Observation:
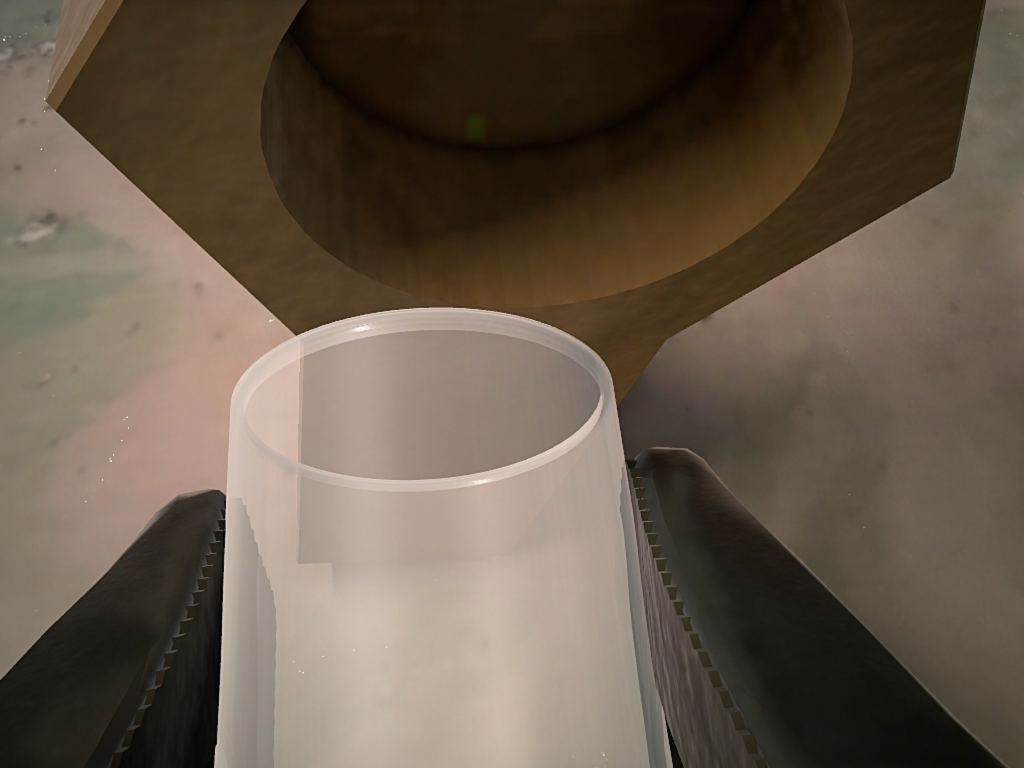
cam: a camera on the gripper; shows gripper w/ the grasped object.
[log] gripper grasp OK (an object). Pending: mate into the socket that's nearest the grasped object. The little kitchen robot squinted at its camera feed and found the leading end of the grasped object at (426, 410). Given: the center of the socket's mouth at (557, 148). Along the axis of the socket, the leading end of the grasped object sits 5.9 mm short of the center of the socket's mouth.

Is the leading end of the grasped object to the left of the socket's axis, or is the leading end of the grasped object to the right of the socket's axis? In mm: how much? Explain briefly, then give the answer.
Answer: Leading end at (426, 410), socket at (557, 148)
Gap along the axis ≈ 5.9 mm
Pushed straight in, it lands at (421, 337)
Its miss has a component of 154.6 px left
Scale that way ≈ 15.92 px/mm
Offset = 154.6 / 15.92 = 9.7 mm
Answer: 9.7 mm left

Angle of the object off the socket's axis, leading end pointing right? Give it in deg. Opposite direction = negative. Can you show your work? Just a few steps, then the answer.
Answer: Leading end at (426, 410)
20 mm back along its center line: (443, 716)
If it were straight, that would be at (449, 716)
The difference has a component of 5.2 px left
At about 17.28 px/mm, that's 5.2 / 17.28 = 0.3 mm
Its tail end leans asin(0.3 / 20) = 1° that way, so its leading end points right
Answer: +1

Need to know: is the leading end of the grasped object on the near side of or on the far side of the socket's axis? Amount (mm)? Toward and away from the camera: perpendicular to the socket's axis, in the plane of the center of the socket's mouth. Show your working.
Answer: Leading end at (426, 410), socket at (557, 148)
Gap along the axis ≈ 5.9 mm
Pushed straight in, it lands at (421, 337)
Its miss has a component of 168.9 px to the far side
Scale that way ≈ 9.5 px/mm
Offset = 168.9 / 9.5 = 17.8 mm
Answer: 17.8 mm to the far side

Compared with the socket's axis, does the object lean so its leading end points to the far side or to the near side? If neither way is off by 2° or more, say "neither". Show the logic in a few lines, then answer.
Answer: Leading end at (426, 410)
20 mm back along its center line: (443, 716)
If it were straight, that would be at (449, 716)
The difference has a component of 0.4 px to the near side
At about 3.07 px/mm, that's 0.4 / 3.07 = 0.1 mm
Its tail end leans asin(0.1 / 20) = 0° that way
Answer: neither
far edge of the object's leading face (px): (445, 481)
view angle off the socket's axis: 48°
